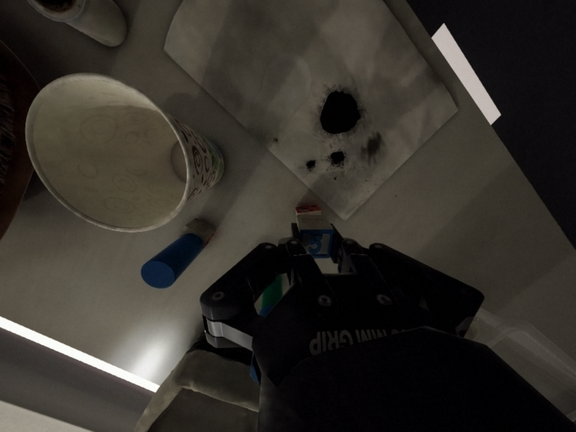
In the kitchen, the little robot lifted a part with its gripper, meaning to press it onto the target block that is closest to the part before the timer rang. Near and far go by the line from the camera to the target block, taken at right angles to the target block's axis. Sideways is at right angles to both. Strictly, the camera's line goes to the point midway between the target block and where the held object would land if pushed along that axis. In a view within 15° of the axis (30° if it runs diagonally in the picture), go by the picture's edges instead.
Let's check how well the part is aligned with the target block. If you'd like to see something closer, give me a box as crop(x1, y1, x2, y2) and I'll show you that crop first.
crop(260, 160, 360, 260)
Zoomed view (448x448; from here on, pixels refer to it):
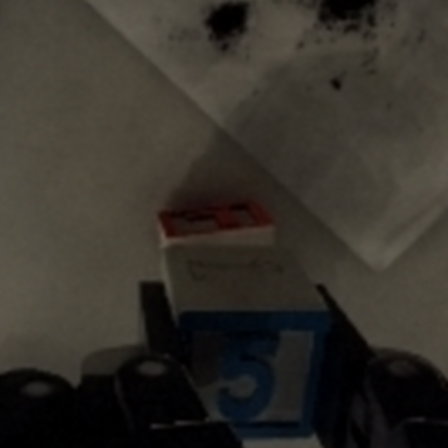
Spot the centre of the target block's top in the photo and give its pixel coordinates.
(225, 284)
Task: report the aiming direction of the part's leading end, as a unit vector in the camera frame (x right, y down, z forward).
[-0.05, -0.41, 0.91]
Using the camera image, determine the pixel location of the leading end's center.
(223, 304)
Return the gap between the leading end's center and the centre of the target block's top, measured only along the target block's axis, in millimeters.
29.8 mm
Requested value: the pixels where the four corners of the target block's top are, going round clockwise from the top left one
(165, 237), (277, 223), (283, 329), (176, 342)
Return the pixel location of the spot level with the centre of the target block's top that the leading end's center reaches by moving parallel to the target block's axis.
(205, 263)
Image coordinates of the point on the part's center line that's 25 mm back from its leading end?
(243, 363)
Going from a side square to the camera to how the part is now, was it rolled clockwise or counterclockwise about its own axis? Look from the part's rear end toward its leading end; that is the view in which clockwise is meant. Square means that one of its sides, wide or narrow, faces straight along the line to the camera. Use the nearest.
clockwise
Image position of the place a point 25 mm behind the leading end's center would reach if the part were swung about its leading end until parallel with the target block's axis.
(243, 350)
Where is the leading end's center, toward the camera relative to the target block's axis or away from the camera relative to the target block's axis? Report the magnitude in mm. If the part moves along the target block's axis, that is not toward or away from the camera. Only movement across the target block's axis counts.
toward, 7.8 mm
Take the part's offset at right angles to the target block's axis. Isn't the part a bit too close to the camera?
Yes
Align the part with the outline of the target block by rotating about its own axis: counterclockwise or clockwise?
counterclockwise
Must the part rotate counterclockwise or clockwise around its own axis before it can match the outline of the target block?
counterclockwise
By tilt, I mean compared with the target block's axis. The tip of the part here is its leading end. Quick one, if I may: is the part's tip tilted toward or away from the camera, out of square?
Toward
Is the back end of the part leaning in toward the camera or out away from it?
away
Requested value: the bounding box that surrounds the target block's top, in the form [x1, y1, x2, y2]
[165, 223, 283, 342]
